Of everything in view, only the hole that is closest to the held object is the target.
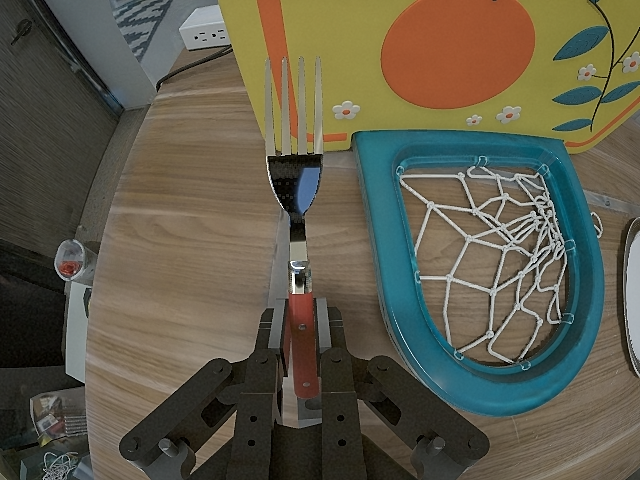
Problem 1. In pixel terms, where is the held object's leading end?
[307, 395]
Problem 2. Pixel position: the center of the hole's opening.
[317, 403]
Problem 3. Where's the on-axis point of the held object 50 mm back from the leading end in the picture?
[303, 344]
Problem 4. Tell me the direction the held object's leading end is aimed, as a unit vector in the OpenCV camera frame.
[0.01, 0.93, 0.37]
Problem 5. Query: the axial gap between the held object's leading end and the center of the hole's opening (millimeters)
7 mm
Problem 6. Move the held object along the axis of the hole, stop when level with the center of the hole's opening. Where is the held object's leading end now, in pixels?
[308, 401]
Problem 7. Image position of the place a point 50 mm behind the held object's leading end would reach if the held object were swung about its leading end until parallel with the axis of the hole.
[301, 340]
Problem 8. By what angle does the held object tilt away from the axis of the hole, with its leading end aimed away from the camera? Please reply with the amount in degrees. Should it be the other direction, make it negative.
+5
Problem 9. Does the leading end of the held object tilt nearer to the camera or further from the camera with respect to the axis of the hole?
Further
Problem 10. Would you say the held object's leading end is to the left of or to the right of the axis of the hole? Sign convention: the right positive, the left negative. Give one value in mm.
-7
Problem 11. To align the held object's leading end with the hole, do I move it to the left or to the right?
Right
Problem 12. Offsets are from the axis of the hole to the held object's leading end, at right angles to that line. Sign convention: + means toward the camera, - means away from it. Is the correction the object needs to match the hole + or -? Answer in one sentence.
The correction is +.
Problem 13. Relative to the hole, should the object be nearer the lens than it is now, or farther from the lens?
Nearer
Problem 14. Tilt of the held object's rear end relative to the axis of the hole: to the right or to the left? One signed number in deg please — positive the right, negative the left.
+1
